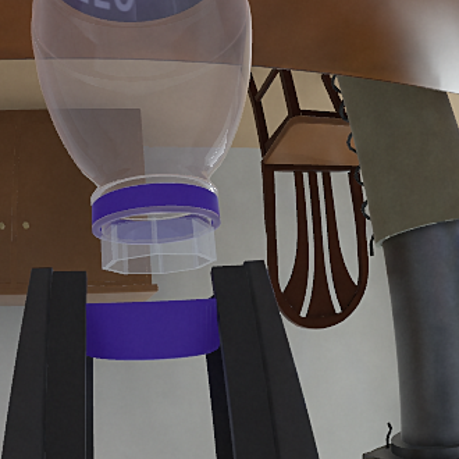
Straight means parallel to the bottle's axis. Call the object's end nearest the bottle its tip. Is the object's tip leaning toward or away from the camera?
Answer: It's leaning toward the camera.
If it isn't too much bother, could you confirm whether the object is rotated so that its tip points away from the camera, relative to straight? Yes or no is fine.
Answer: No
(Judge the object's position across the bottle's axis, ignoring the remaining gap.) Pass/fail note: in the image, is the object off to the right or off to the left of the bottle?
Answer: Off to the left
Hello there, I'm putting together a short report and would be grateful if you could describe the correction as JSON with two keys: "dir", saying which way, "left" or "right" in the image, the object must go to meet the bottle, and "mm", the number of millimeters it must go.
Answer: {"dir": "right", "mm": 2.8}
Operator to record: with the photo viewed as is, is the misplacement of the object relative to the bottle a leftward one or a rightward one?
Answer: Leftward
